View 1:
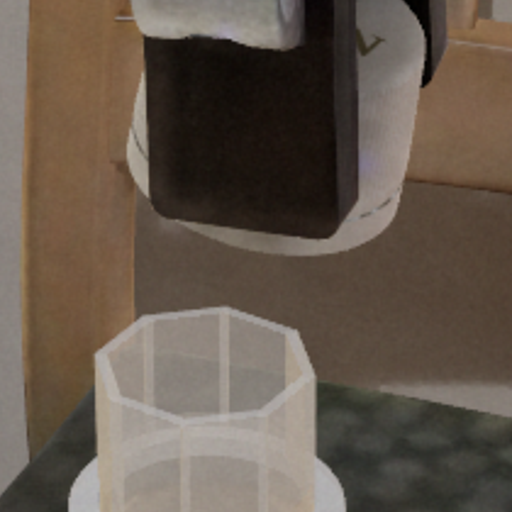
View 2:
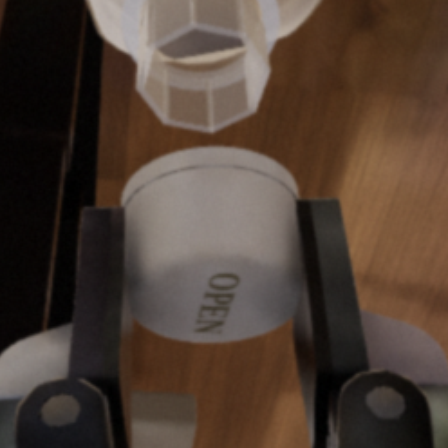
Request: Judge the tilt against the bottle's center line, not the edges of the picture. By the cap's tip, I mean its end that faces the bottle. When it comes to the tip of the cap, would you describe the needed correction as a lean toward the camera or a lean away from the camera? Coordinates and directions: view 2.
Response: Away
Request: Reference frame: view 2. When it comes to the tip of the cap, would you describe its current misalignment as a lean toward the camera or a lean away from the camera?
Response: Toward
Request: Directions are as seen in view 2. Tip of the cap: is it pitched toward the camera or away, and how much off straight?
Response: Toward, 11°
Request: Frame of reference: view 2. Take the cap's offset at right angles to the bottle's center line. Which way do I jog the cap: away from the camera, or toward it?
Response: toward
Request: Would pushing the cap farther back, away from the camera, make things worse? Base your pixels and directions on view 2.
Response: Yes
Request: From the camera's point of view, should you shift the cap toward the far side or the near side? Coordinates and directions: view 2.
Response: The near side
